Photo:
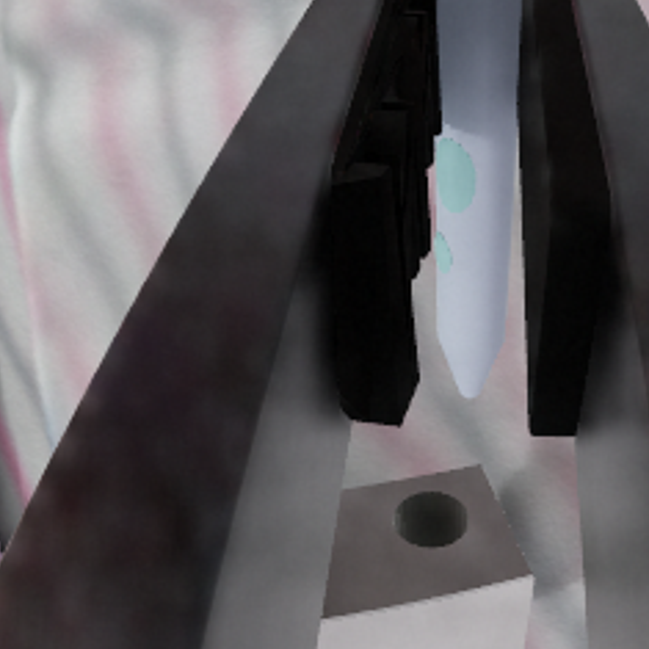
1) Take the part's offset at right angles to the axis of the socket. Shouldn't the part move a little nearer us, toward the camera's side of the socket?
Yes
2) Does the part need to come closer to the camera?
Yes.
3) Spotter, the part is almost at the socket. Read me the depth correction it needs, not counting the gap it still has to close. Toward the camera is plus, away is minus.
+5.9 mm
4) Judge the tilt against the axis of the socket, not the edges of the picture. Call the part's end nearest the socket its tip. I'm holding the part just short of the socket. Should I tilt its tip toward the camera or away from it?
Toward the camera.
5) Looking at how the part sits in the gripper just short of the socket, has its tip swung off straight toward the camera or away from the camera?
Its tip has swung 9° away from the camera.
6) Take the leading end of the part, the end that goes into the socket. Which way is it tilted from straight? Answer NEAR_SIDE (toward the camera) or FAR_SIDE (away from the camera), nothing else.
FAR_SIDE
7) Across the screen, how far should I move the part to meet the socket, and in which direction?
5.4 mm to the left
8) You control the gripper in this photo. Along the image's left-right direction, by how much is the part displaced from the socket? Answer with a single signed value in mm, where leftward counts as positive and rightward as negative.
-5.4 mm
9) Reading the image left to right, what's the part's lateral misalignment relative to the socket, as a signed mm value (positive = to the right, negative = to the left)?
+5.4 mm
